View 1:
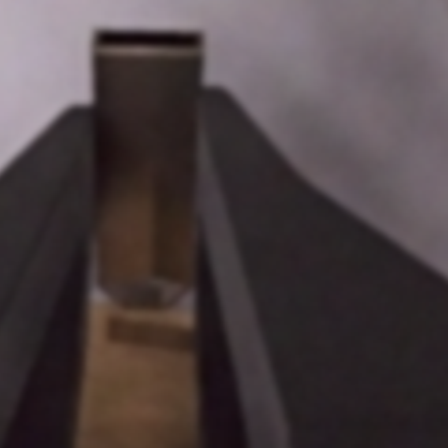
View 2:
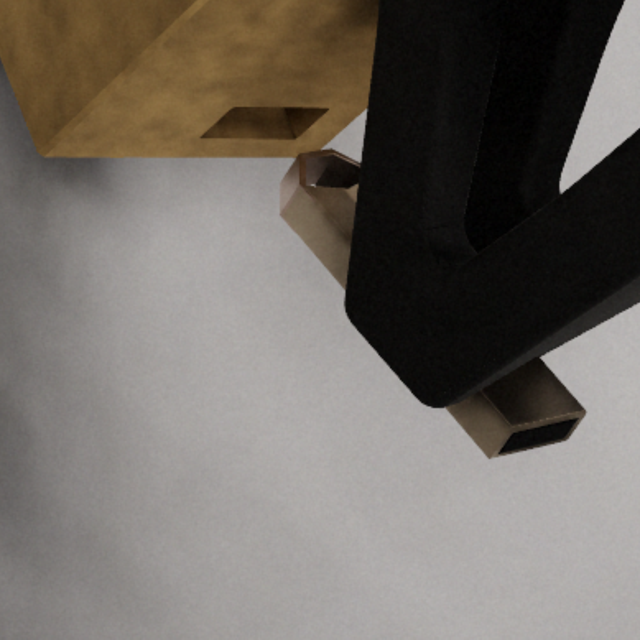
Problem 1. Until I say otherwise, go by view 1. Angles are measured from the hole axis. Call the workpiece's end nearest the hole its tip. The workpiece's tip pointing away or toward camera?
away

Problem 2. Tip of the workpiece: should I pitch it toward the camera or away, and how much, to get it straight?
Toward, 15°

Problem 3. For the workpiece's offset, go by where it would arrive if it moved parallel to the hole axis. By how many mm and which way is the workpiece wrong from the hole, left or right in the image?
3 mm left

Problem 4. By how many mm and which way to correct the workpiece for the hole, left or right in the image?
3 mm right

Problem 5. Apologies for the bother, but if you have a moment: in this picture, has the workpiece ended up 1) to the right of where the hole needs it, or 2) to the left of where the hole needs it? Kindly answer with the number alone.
2

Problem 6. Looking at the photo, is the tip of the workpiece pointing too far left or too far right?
It's pointing too far right.
